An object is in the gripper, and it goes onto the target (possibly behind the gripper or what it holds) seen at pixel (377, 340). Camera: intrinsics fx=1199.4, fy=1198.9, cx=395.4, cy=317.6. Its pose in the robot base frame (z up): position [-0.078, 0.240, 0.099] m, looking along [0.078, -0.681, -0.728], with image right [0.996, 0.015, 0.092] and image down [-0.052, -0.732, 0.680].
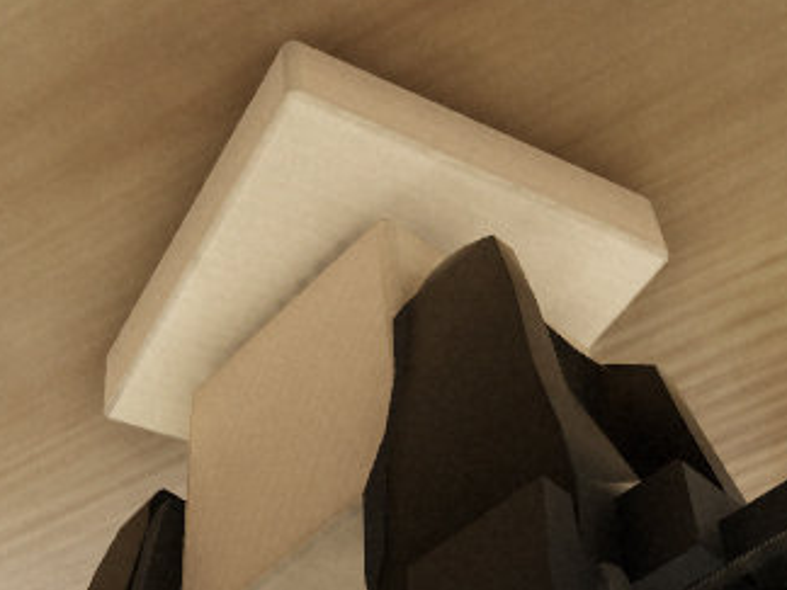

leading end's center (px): (390, 373)
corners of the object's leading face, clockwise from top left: (185, 396), (383, 211), (594, 350), (396, 501)
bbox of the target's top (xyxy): [96, 88, 677, 518]
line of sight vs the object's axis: 46 degrees
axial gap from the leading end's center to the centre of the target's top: 3.1 mm
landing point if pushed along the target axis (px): (388, 352)
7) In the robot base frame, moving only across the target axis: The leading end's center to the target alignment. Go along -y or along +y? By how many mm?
+y, 1.8 mm
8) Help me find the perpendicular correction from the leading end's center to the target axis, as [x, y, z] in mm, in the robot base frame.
[-1.1, 1.8, 0.0]
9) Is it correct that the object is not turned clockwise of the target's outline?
No
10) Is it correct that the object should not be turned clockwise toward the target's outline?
Yes
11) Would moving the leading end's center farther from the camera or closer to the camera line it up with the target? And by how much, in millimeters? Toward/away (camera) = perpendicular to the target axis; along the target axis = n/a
closer, 1.9 mm
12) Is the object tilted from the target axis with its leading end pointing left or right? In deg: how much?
0 degrees
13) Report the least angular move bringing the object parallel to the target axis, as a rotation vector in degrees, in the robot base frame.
[0, 0, 0]
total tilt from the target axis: 0 degrees
